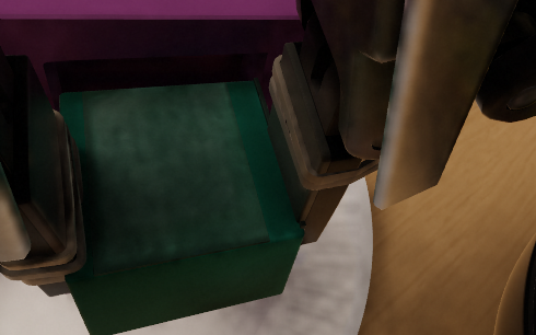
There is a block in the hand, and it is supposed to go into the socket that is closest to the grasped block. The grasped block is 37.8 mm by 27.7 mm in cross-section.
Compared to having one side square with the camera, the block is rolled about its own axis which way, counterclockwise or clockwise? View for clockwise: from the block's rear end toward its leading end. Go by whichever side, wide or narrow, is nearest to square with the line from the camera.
clockwise

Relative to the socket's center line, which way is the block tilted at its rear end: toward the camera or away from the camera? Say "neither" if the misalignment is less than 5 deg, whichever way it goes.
neither

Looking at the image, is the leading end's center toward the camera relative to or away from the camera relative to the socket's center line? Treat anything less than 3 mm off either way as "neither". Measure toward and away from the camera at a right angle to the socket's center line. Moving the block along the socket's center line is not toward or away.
neither

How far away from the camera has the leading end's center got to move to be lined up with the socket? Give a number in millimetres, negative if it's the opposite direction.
-2.3

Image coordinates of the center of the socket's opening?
[164, 106]

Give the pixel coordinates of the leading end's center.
[166, 125]

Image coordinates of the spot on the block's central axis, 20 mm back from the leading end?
[180, 201]

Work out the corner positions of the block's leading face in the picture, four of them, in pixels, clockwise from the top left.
[56, 87], [257, 75], [246, 153], [81, 173]

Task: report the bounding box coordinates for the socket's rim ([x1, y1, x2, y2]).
[39, 53, 267, 156]

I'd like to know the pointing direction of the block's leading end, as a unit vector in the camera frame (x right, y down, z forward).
[-0.33, -0.79, 0.52]

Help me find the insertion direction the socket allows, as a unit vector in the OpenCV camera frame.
[-0.31, -0.83, 0.47]

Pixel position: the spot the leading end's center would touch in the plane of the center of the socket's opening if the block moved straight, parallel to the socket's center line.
[164, 113]

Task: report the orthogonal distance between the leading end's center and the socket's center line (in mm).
2.3
